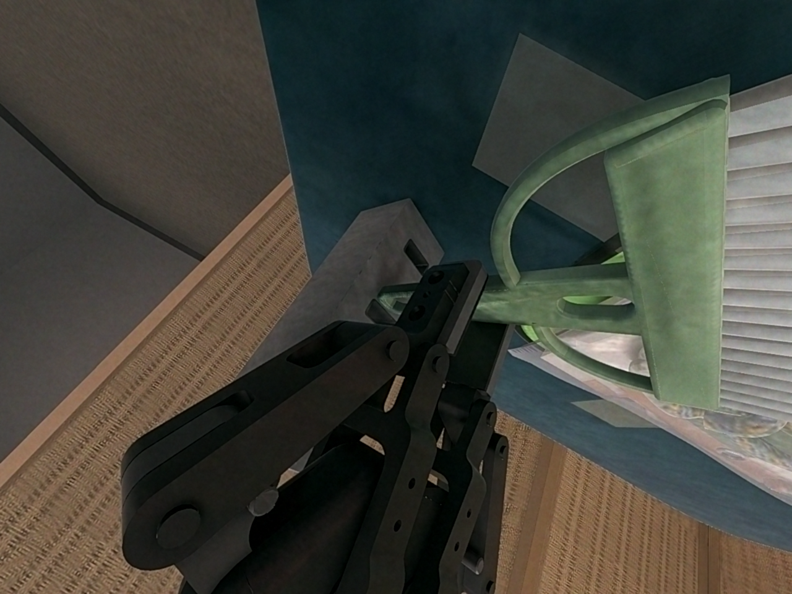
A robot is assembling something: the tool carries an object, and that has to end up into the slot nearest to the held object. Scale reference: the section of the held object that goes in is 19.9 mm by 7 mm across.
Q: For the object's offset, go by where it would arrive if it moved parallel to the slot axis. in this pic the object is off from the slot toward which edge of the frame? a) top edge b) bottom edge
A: a
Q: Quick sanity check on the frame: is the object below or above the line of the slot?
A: Above
